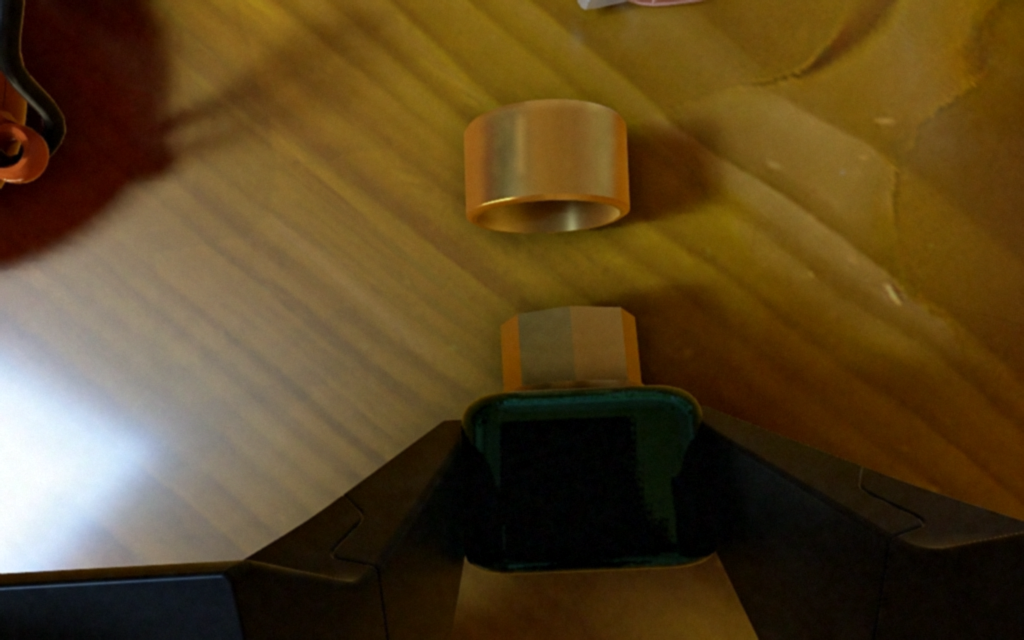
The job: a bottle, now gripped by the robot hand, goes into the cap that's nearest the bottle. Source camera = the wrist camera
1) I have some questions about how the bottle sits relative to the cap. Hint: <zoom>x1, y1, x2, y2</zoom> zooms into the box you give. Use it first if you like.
<zoom>300, 100, 840, 640</zoom>
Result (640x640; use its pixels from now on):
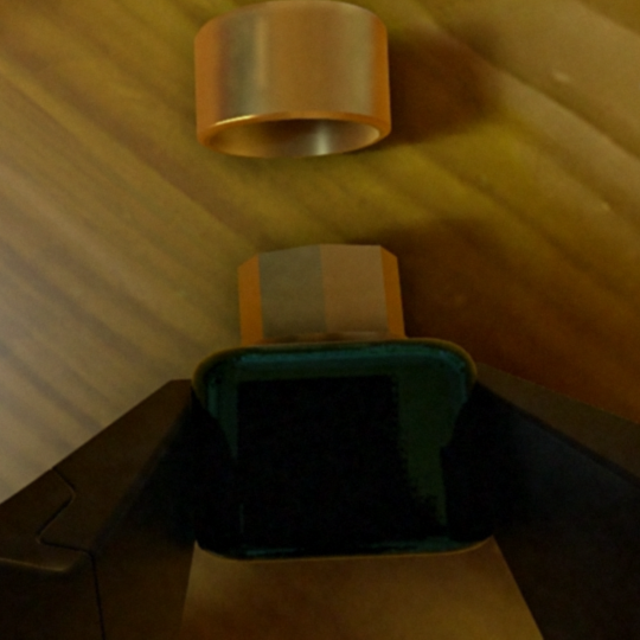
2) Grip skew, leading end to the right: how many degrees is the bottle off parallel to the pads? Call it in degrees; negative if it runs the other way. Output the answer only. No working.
1
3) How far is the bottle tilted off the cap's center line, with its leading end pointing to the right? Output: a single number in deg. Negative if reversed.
-1
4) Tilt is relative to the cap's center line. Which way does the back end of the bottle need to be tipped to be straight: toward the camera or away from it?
The back end needs to be tipped away from the camera.
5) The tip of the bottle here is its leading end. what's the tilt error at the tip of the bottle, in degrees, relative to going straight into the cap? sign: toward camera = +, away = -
-11°
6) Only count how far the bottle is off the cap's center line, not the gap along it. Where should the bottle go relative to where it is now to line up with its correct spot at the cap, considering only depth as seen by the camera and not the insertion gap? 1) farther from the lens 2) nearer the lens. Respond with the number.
2
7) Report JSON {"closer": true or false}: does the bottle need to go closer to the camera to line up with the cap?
{"closer": true}
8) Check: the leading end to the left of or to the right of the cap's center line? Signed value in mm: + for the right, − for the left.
3.0
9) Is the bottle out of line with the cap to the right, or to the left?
right
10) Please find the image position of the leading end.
(316, 260)
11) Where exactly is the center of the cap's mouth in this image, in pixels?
(293, 140)
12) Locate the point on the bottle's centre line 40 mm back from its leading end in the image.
(334, 523)
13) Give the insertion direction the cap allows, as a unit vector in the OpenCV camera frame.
[-0.03, -1.00, 0.05]
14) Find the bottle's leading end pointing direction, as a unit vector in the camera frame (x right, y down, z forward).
[-0.04, -0.97, 0.24]
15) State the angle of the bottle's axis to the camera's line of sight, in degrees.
76°
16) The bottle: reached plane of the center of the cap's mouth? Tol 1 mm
no
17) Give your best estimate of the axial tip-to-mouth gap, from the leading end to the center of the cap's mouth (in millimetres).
19.1 mm
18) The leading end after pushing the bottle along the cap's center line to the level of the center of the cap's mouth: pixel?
(312, 143)
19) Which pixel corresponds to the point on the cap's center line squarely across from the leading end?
(297, 260)
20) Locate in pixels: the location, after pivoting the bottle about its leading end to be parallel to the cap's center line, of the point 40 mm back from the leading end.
(326, 512)
